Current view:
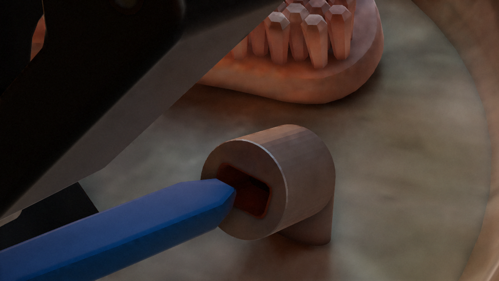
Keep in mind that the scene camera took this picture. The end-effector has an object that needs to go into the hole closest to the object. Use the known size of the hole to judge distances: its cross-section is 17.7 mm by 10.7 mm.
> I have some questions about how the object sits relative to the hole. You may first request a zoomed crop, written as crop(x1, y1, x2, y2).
crop(90, 41, 330, 281)
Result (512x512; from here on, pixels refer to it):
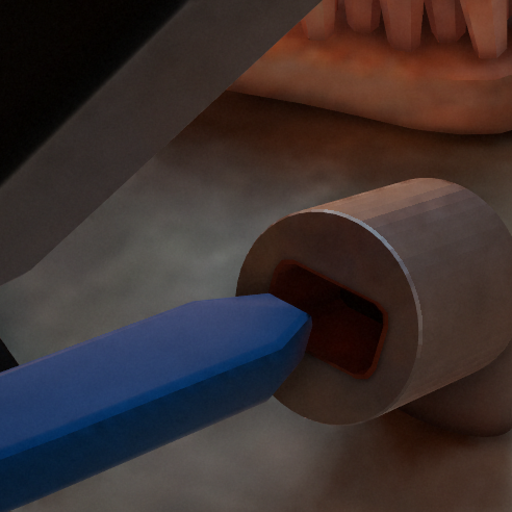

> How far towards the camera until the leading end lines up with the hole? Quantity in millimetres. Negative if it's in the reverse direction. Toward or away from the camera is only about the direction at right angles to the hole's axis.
5.0

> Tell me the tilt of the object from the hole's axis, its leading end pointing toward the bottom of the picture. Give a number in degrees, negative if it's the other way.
-1

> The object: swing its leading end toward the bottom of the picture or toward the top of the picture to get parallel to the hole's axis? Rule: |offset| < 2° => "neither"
neither

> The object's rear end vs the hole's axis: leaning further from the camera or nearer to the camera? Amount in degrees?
0°
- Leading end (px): [284, 328]
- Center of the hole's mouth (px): [324, 318]
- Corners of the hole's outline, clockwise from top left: [282, 257], [387, 310], [367, 381], [263, 326]
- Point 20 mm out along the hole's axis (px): [241, 349]
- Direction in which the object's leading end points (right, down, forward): [0.53, -0.18, 0.83]
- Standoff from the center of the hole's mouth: 2.6 mm
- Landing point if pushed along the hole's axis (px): [294, 325]
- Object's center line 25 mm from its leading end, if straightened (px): [175, 368]
